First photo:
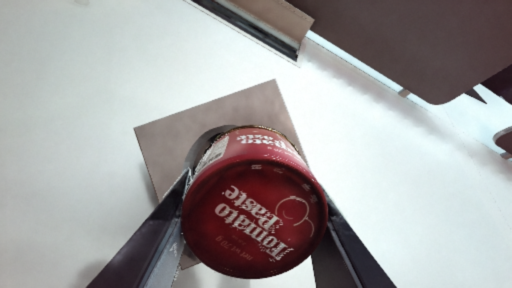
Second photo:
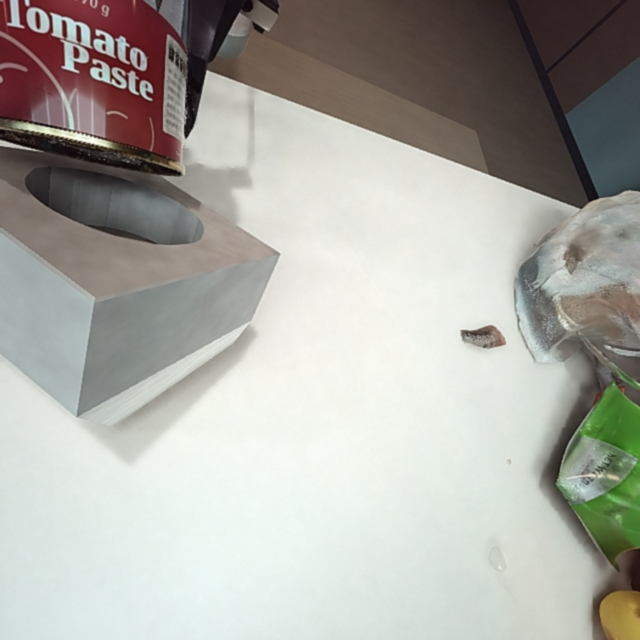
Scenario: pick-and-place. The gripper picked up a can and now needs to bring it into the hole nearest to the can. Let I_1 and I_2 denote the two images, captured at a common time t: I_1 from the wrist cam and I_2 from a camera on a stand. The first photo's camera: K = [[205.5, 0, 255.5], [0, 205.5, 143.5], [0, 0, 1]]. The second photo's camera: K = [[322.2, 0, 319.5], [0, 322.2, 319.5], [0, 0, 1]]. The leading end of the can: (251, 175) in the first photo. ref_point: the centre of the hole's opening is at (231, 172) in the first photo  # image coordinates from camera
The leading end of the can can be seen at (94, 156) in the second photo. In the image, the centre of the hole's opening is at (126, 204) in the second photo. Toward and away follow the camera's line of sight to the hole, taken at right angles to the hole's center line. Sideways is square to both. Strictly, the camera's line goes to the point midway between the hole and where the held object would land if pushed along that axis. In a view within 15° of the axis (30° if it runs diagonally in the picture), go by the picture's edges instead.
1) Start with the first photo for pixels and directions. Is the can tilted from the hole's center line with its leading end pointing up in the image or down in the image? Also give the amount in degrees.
Up, 22 degrees

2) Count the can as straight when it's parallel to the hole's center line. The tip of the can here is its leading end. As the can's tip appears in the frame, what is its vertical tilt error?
Tip tilted up

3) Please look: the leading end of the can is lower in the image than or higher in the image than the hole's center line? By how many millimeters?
Lower, 0.5 mm

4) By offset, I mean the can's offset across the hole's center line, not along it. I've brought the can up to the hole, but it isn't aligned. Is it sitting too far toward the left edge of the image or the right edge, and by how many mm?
The right edge, 11.5 mm

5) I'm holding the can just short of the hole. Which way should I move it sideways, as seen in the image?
Left.

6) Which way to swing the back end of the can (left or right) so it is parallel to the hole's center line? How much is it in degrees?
Left, 1 degree
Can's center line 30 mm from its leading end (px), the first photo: (254, 210)
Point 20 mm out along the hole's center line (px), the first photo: (228, 175)
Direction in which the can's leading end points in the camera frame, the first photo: [-0.05, -0.30, 0.95]
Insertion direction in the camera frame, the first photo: [-0.04, 0.08, 1.00]
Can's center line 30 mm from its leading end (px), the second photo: (91, 48)
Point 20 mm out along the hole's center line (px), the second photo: (135, 149)
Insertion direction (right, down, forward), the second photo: [-0.44, 0.78, 0.45]
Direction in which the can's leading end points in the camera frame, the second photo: [-0.16, 0.95, 0.26]
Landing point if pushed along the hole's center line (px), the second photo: (88, 197)
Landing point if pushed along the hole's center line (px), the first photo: (251, 173)
